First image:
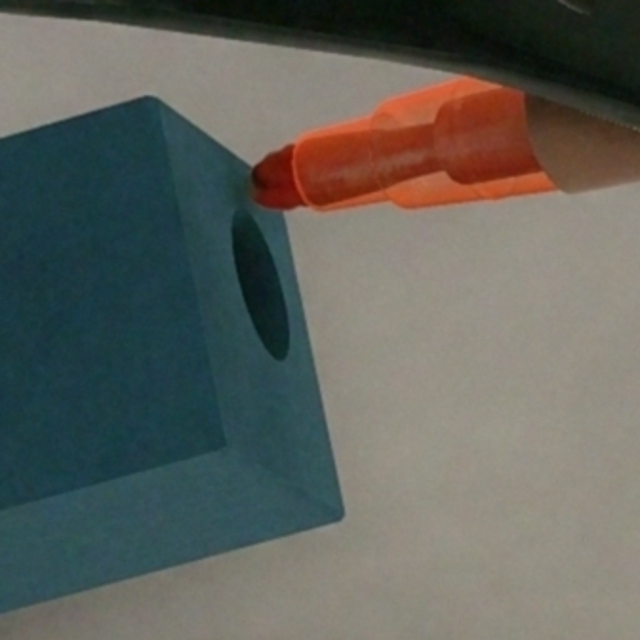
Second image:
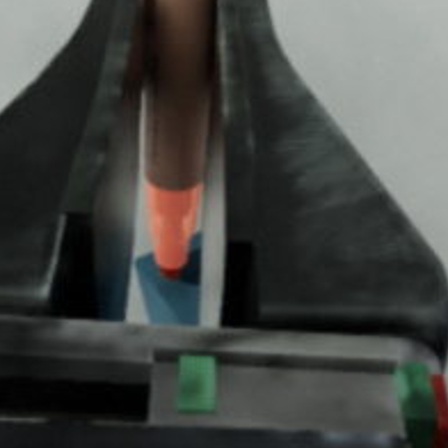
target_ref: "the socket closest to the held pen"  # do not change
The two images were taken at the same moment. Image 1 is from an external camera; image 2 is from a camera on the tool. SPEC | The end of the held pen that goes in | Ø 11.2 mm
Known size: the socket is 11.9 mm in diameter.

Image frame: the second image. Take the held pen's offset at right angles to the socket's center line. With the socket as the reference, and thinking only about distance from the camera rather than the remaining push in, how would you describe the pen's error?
Closer to the camera than the target

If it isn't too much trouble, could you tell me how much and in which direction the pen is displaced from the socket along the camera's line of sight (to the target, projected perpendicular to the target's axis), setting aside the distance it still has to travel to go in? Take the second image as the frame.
2.7 mm toward the camera

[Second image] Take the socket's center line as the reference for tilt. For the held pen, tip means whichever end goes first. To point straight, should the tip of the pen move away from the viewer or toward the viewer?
toward

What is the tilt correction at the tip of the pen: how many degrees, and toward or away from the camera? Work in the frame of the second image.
11° toward the camera

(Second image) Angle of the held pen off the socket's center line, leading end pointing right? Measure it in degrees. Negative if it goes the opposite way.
-11

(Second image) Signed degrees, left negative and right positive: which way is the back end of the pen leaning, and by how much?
+11°
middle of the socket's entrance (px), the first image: (260, 284)
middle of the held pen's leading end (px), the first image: (247, 188)
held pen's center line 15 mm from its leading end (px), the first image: (420, 152)
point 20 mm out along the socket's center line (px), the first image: (512, 213)
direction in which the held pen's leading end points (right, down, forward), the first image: [-0.87, 0.15, 0.47]
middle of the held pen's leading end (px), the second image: (171, 279)
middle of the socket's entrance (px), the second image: (204, 265)
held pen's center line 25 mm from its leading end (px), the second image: (175, 178)
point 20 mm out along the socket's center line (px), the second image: (185, 177)
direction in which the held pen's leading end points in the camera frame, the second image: [-0.06, 0.80, 0.60]
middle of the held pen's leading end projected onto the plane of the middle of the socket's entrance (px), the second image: (171, 282)
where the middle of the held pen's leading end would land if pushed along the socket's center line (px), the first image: (239, 191)
